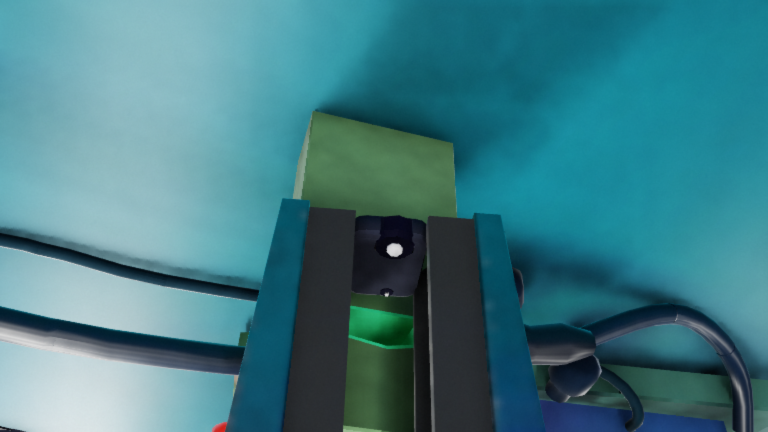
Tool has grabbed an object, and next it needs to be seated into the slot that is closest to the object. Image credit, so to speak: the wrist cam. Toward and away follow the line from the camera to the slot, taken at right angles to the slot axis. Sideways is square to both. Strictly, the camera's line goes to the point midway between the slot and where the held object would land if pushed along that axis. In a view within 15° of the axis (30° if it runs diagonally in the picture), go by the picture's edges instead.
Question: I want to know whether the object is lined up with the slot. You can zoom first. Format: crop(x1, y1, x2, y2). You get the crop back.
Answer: crop(270, 200, 490, 420)
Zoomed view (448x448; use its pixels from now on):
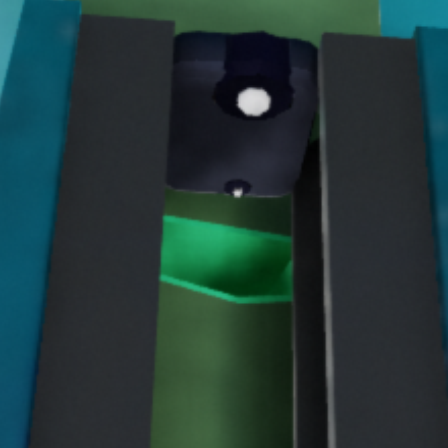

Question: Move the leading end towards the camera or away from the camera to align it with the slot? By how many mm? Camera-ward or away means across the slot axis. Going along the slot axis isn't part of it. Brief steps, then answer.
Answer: Leading end at [225, 181], slot at [225, 262]
Gap along the axis ≈ 5.4 mm
Pushed straight in, it lands at [208, 210]
Its miss has a component of 36.2 px away from the camera
Scale that way ≈ 9.11 px/mm
Offset = 36.2 / 9.11 = 4.0 mm
Answer: Towards, 4.0 mm

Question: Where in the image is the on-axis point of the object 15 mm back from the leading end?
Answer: [242, 81]

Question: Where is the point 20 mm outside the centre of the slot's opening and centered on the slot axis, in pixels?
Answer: [295, 148]

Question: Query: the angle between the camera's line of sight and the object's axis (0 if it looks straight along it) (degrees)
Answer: 34°
